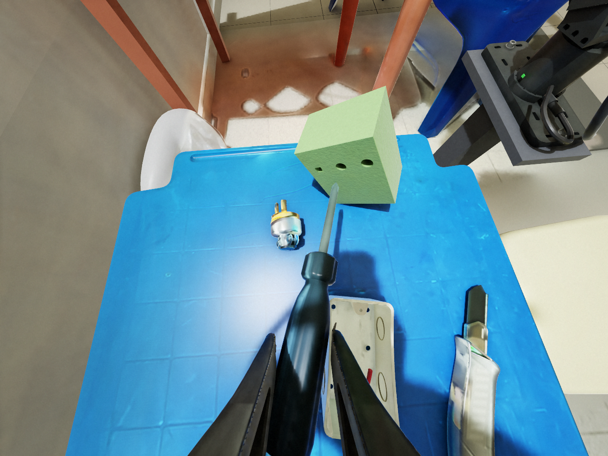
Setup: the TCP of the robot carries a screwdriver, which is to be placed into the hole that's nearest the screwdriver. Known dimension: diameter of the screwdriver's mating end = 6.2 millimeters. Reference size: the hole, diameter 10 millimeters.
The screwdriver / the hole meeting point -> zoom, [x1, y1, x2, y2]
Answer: [270, 110, 370, 210]
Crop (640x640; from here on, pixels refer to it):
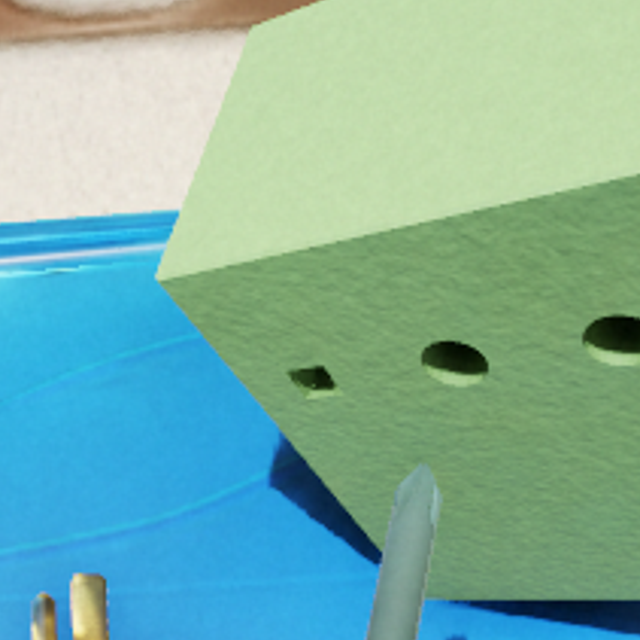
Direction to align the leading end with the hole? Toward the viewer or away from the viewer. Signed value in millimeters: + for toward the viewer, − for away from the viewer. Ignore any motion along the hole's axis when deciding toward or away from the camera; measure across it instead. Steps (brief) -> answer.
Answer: Leading end at [424, 467], hole at [454, 363]
Gap along the axis ≈ 21.8 mm
Pushed straight in, it lands at [464, 332]
Its miss has a component of 32.7 px toward the viewer
Scale that way ≈ 4.56 px/mm
Offset = 32.7 / 4.56 = 7.2 mm
So: -7.2
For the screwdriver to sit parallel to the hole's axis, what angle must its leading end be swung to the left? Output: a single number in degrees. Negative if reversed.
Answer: -4
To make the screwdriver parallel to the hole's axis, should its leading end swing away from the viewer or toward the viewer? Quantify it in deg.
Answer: toward, 14 degrees
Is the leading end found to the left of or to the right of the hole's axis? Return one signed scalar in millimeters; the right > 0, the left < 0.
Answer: 0.1
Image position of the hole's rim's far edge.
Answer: [448, 384]
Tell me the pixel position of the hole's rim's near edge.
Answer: [460, 342]
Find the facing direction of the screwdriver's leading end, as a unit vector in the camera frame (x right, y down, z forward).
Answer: [0.23, -0.84, 0.49]
